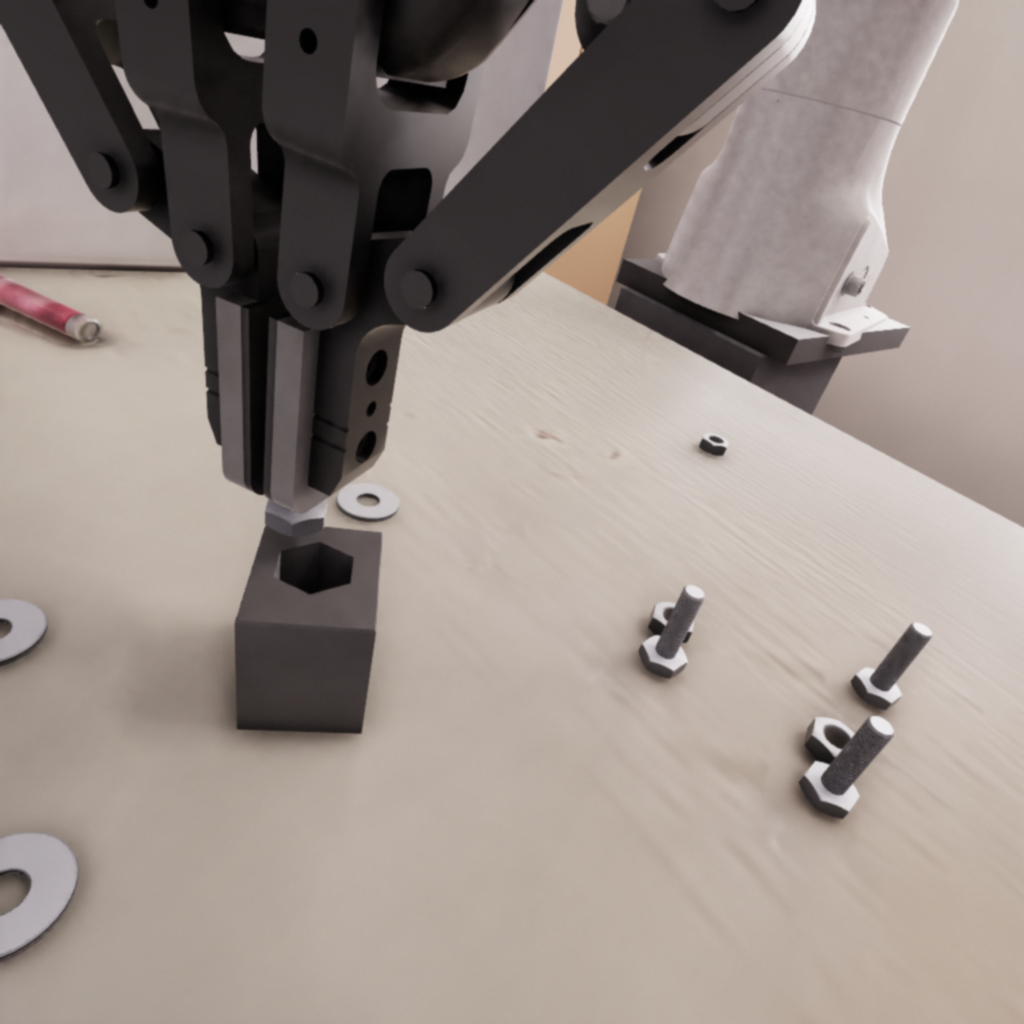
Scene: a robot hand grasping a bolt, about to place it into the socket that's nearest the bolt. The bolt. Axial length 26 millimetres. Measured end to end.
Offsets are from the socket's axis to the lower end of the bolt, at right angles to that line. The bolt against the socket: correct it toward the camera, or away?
toward the camera

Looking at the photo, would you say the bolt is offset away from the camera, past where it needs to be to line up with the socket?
Yes
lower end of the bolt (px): (296, 519)
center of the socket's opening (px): (315, 566)
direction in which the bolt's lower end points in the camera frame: [-0.22, 0.80, 0.57]

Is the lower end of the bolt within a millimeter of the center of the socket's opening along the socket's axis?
no
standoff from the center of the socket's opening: 0.75 cm
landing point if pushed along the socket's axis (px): (295, 546)
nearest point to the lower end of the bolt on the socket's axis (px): (316, 538)
